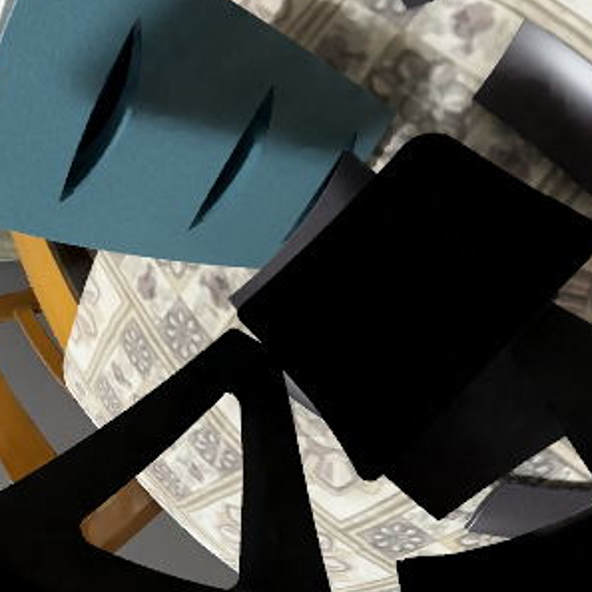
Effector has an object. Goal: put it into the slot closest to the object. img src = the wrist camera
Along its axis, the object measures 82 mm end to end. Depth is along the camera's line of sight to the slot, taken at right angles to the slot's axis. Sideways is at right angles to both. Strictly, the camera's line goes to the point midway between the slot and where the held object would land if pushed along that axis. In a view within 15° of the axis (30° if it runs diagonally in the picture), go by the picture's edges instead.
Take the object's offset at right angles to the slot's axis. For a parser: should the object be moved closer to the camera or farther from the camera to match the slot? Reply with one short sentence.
It should be moved farther from the camera.
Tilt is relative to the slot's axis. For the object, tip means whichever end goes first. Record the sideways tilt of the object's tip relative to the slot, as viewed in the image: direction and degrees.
Left, 2.6°
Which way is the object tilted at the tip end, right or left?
Left
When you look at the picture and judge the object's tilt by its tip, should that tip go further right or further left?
The tip should go further right.
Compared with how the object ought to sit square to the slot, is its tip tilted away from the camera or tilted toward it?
Toward it
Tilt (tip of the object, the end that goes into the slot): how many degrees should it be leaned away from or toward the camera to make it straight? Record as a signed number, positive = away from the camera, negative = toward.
14.8°
